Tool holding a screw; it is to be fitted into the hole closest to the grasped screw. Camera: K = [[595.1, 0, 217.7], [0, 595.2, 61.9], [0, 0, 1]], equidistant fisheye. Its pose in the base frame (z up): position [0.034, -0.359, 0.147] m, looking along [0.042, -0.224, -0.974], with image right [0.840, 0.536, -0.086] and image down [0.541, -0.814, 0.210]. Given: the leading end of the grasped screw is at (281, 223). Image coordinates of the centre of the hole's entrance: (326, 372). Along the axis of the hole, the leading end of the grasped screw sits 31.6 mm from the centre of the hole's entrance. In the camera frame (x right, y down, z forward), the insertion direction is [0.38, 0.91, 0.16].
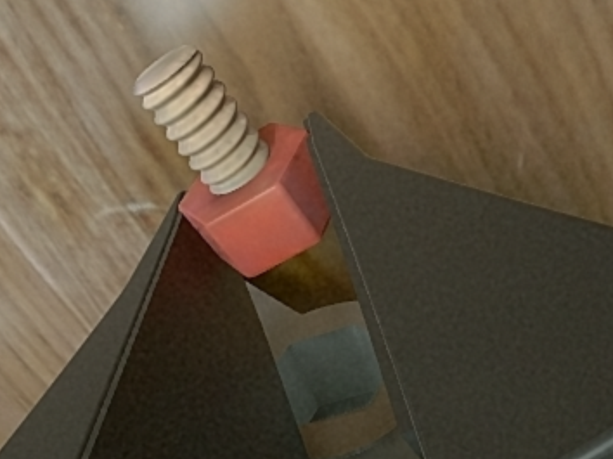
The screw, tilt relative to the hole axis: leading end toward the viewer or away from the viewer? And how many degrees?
4° away

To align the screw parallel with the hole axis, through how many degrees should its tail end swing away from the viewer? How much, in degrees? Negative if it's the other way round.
4

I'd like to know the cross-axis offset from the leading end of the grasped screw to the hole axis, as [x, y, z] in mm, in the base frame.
[-1.5, -2.1, 3.2]

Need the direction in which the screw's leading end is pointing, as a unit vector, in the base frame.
[0.91, -0.39, -0.11]

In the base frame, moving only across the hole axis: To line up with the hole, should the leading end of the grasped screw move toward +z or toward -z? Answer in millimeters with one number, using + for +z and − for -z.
3.2

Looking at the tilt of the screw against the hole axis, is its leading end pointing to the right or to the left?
right

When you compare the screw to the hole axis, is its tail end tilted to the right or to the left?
left

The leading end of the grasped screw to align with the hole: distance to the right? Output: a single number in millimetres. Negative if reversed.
-3.1

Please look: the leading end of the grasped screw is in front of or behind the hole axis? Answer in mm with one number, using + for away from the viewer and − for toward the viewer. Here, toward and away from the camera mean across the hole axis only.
2.7

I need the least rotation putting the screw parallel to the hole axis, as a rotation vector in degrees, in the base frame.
[-4, -5, -12]
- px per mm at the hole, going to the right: 5.4
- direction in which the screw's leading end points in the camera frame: [0.57, 0.79, 0.24]
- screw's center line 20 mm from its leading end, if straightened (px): (237, 116)
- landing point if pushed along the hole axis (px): (337, 357)
